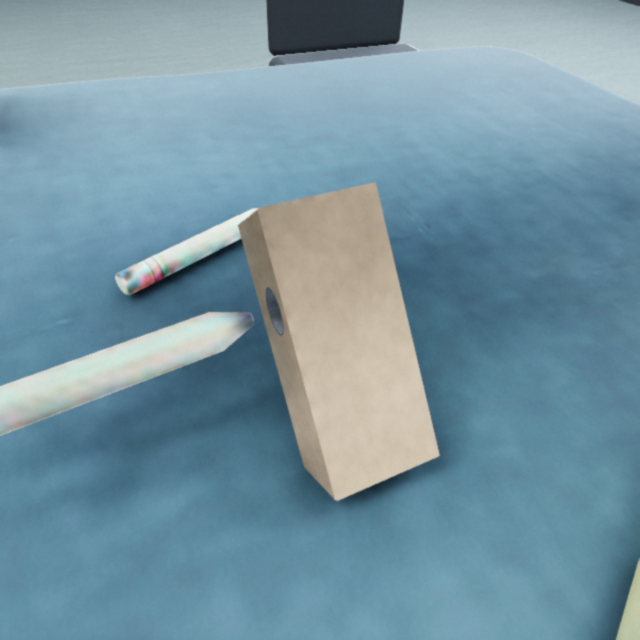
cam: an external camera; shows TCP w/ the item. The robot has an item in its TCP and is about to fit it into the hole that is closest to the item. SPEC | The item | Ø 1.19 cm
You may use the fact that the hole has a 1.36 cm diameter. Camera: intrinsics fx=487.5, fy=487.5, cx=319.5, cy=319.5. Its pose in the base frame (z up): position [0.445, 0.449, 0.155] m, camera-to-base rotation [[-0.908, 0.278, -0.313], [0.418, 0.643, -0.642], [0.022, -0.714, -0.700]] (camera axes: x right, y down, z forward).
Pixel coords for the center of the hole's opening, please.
(274, 311)
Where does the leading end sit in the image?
(252, 318)
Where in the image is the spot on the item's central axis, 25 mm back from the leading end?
(169, 348)
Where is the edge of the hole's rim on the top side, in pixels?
(267, 289)
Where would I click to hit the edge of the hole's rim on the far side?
(269, 313)
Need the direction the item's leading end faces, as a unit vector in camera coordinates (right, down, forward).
[0.90, -0.35, 0.27]
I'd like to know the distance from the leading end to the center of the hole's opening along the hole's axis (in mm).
6.4
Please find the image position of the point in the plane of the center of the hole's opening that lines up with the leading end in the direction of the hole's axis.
(272, 312)
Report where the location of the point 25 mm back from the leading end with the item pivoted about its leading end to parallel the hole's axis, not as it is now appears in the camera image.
(167, 342)
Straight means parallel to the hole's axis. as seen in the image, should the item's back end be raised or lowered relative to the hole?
it should be raised.
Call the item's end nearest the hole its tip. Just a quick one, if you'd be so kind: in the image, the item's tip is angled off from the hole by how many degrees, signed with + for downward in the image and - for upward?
-4°
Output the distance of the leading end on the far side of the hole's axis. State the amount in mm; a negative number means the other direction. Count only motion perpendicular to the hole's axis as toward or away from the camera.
2.5
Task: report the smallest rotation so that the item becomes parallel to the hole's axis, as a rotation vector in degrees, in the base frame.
[0, -5, -1]
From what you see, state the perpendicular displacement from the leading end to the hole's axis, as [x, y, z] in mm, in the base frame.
[0.0, 1.7, 1.8]
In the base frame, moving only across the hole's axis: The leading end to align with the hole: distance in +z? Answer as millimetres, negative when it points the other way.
1.8
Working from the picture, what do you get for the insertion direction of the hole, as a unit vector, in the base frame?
[-1.00, 0.00, 0.00]
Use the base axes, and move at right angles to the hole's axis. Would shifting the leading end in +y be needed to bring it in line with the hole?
yes
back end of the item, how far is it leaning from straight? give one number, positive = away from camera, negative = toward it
+2°
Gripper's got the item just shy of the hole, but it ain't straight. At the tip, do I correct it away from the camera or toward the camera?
Away
